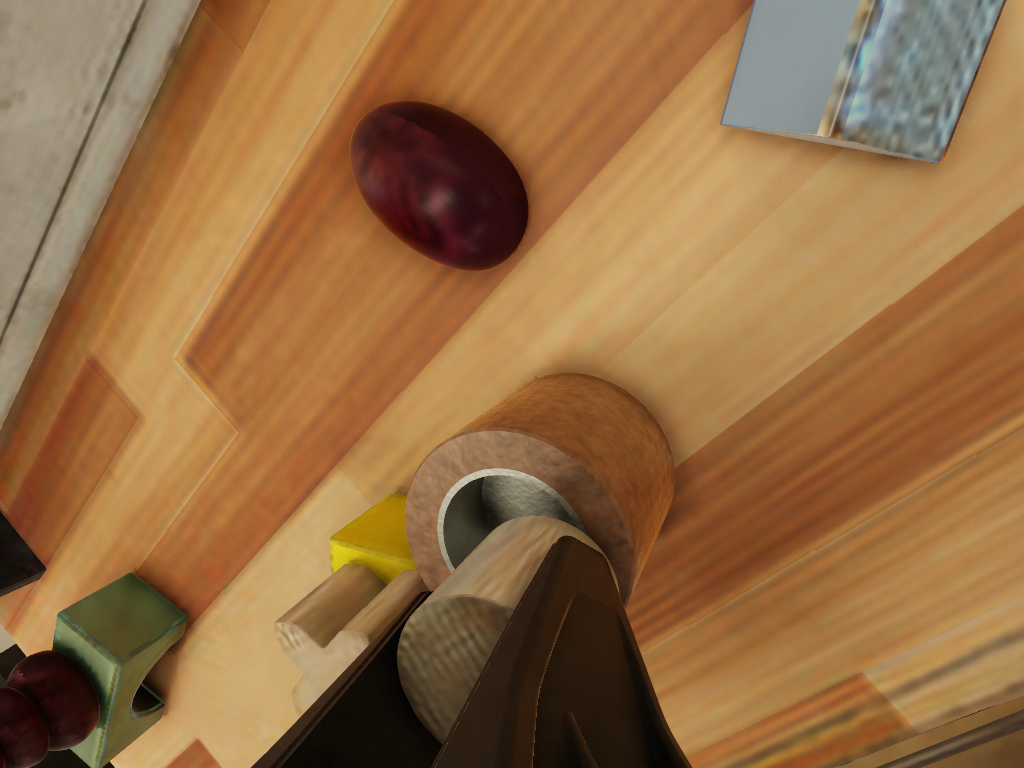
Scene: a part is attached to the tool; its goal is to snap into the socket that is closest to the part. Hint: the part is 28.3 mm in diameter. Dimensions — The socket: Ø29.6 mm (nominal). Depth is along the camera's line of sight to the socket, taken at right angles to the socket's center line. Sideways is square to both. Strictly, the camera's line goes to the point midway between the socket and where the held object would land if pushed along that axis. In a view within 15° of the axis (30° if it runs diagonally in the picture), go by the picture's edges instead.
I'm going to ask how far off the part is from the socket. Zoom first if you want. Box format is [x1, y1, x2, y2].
[410, 360, 770, 720]
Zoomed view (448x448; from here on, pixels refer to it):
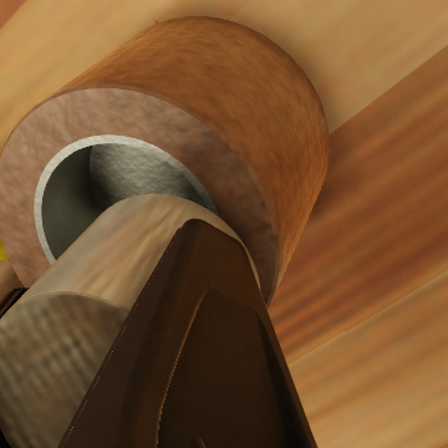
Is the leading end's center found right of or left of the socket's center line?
right
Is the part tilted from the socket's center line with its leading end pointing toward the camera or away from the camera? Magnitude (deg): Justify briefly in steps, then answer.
If it were straight, the part would be seen about 38° from end-on
It's seen about 34° from end-on
Its tail end leans 38 - 34 = 4° toward the camera, so its leading end points away from the camera
Final answer: away, 4 degrees
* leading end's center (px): x=168, y=281
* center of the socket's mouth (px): x=125, y=232
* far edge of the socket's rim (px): x=83, y=292
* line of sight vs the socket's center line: 38 degrees
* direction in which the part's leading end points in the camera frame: [0.36, -0.20, 0.91]
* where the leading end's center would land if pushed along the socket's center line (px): x=175, y=270
